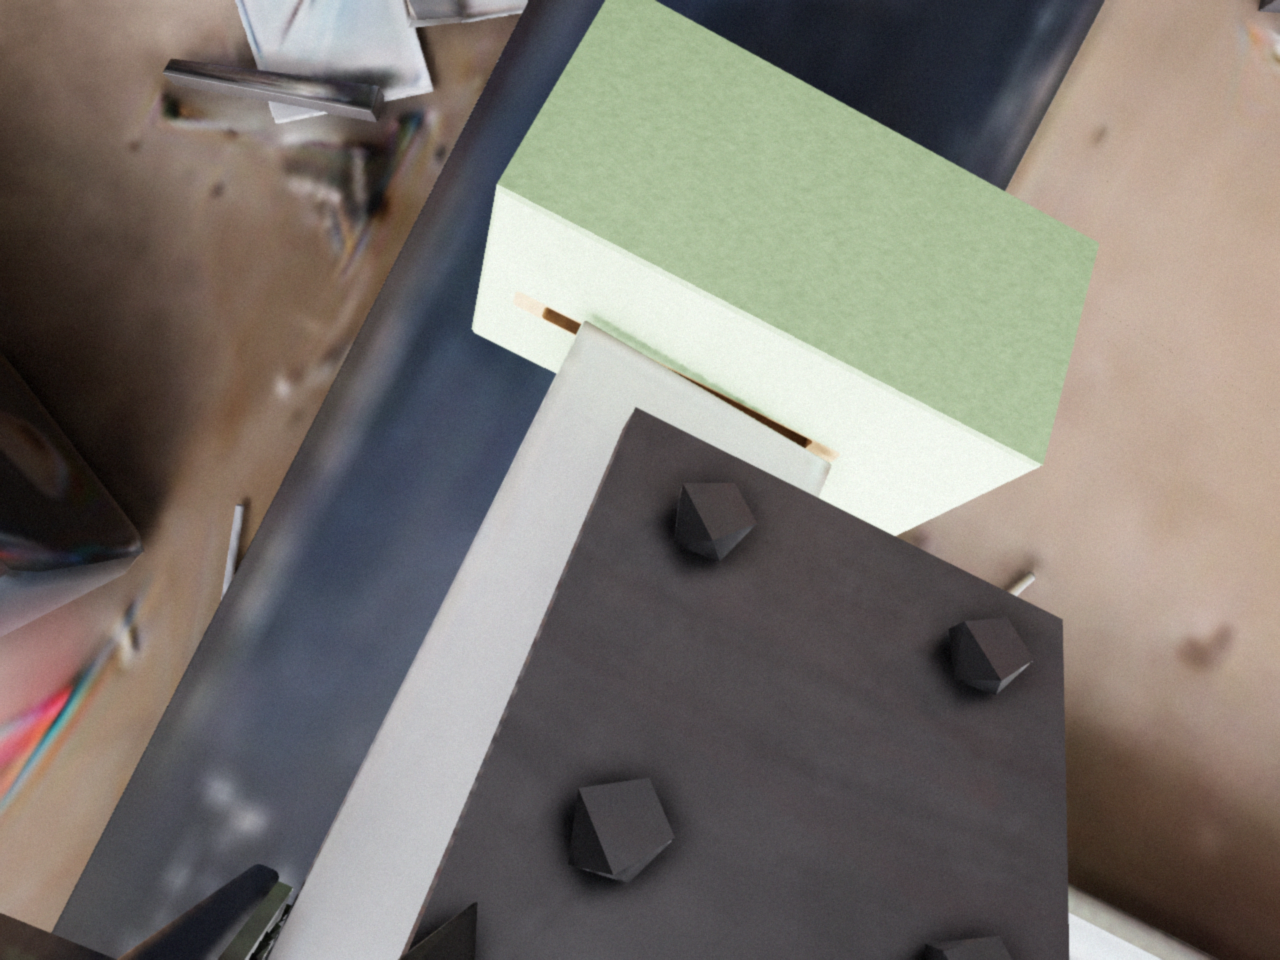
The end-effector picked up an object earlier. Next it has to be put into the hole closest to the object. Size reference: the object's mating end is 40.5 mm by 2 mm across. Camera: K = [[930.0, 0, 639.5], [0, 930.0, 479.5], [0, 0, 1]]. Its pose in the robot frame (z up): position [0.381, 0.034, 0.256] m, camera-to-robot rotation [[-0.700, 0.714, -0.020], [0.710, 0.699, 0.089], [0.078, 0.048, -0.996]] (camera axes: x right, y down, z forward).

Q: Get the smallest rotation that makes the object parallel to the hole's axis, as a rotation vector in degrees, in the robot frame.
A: [3, -8, 0]

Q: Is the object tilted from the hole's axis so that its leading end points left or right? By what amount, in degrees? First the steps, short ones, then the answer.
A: Leading end at (712, 390)
10 mm back along its center line: (684, 454)
If it were straight, that would be at (686, 451)
The difference has a component of 0.6 px left
At about 7.43 px/mm, that's 0.6 / 7.43 = 0.1 mm
Its back end leans asin(0.1 / 10) = 1° that way, so its leading end points right
=> Right, 1 deg

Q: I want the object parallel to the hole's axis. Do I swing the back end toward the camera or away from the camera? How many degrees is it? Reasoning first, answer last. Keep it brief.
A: If it were straight, the object would be seen about 61° from end-on
It's seen about 70° from end-on
Its back end leans 70 - 61 = 9° away from the camera, so its leading end points toward the camera
=> Toward, 9 deg

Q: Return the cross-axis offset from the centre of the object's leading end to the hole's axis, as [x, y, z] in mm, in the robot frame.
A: [2.6, -4.1, -2.8]

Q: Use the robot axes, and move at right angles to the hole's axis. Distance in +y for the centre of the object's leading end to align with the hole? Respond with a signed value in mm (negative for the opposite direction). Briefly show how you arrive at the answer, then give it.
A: Move right ≈ -5.0 mm, along [-0.36, 0.93, 0.10]
Move away from the camera ≈ 2.4 mm, along [0.32, 0.23, -0.92]
y: -5.0 × 0.93 + 2.4 × 0.23 = -4.1 mm
=> -4.1

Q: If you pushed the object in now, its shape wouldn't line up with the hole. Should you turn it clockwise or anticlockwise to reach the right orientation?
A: Turn it anticlockwise.

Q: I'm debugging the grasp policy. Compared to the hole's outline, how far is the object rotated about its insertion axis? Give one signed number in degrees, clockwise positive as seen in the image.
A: 6°

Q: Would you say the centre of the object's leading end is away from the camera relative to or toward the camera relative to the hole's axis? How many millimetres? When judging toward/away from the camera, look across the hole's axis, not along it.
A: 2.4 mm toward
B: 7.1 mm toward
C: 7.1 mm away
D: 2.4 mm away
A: A

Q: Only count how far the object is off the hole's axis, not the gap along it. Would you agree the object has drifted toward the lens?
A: Yes

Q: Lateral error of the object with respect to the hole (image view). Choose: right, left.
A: Right

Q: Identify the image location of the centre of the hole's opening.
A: (678, 379)

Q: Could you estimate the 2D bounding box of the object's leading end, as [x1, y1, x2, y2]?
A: [581, 318, 836, 457]

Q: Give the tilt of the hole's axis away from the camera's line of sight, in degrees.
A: 62 deg

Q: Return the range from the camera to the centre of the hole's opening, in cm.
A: 13.2 cm

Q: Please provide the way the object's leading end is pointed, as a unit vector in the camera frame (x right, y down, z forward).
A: [0.40, -0.89, 0.23]

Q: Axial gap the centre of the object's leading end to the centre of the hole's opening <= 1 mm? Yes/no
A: Yes

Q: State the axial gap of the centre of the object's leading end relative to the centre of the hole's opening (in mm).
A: 0.8 mm

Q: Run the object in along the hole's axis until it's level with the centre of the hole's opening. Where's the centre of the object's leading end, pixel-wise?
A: (714, 386)
